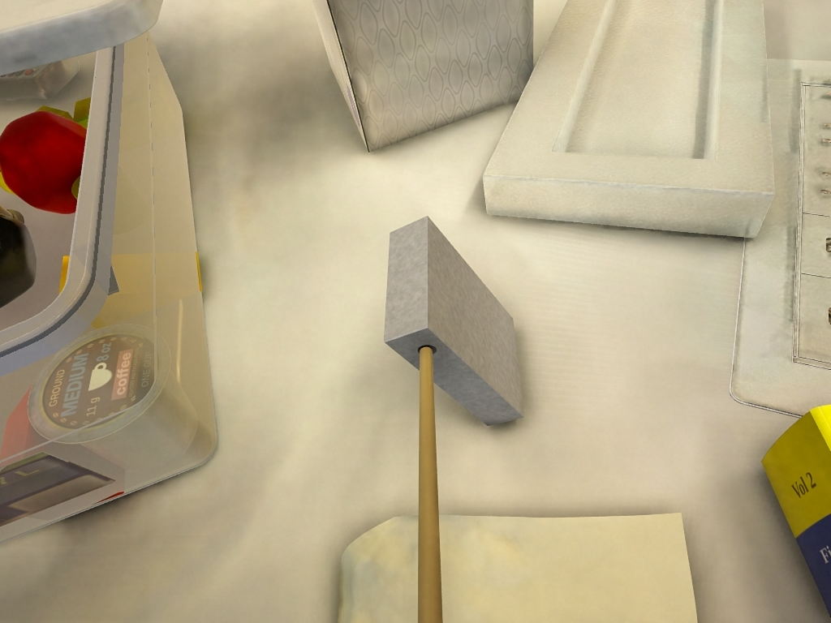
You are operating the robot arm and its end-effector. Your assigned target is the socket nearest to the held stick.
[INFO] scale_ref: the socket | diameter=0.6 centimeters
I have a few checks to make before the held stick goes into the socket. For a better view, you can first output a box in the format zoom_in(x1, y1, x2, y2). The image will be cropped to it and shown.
zoom_in(360, 310, 500, 450)
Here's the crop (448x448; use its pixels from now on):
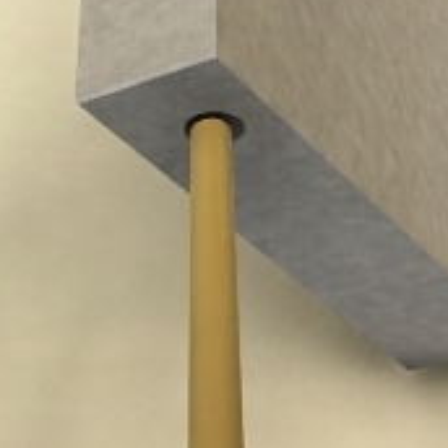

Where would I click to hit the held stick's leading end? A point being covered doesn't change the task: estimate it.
[211, 130]

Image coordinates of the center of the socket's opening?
[214, 128]

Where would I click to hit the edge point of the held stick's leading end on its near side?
[210, 116]

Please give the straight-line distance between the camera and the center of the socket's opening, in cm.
16.7 cm

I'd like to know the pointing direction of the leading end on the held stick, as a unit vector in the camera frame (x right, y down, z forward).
[0.00, -0.68, 0.73]

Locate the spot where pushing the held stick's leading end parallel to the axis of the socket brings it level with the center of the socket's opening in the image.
[211, 103]

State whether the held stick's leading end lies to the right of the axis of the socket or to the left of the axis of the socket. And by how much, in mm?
Left, 0.3 mm

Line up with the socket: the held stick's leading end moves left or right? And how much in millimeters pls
Right, 0.3 mm

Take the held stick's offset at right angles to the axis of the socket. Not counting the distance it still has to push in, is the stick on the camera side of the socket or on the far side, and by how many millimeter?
On the camera side, 4.4 mm.

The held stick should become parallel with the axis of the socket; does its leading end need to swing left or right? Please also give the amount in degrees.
Right, 0.8°

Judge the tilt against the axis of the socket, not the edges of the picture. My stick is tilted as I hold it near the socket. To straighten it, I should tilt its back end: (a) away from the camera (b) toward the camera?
a

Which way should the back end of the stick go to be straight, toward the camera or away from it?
Away from the camera, by 11.0°.

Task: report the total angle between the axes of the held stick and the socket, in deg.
11.0°
